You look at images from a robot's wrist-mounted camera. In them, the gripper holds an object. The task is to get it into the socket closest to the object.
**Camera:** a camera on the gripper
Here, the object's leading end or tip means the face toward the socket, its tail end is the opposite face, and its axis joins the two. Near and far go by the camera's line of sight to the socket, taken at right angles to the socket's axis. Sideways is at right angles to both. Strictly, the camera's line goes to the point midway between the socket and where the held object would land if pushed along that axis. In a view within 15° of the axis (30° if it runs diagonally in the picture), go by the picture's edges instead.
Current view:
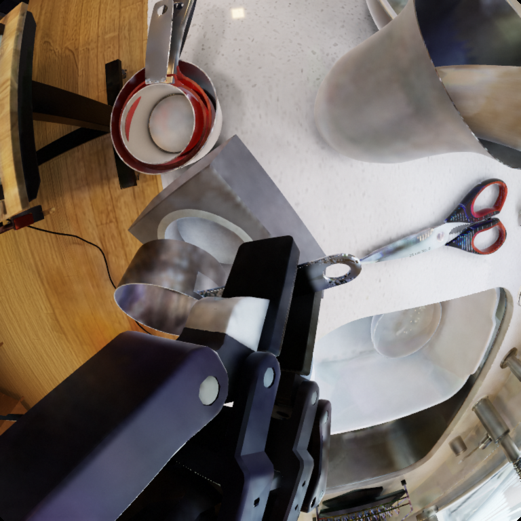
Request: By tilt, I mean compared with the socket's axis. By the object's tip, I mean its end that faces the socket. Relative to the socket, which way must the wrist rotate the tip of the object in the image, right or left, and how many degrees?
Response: Right, 9.0 degrees

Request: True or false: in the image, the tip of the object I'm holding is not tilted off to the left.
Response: False

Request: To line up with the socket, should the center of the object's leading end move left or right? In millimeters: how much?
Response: 9.3 mm right

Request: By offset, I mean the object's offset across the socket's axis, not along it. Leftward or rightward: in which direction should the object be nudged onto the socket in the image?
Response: Rightward
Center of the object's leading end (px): (180, 270)
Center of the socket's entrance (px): (207, 253)
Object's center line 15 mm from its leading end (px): (173, 293)
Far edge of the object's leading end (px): (171, 290)
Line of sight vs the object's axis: 57.5 degrees
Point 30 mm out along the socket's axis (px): (186, 296)

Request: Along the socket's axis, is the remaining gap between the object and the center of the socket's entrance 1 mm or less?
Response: No
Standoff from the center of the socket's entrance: 17.5 mm
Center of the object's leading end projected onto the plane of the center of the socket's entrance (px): (192, 247)
